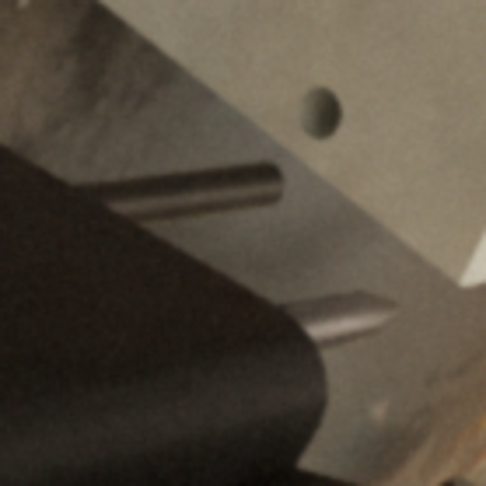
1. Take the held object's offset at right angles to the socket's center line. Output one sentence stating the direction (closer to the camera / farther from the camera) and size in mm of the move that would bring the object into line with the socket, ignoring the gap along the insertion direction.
Move it 1.9 mm farther from the camera.
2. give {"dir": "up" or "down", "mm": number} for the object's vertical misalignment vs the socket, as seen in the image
{"dir": "down", "mm": 7.2}
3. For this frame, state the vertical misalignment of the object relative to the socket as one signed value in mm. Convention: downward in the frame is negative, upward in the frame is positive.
-7.2 mm
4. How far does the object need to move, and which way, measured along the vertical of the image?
7.2 mm toward the top
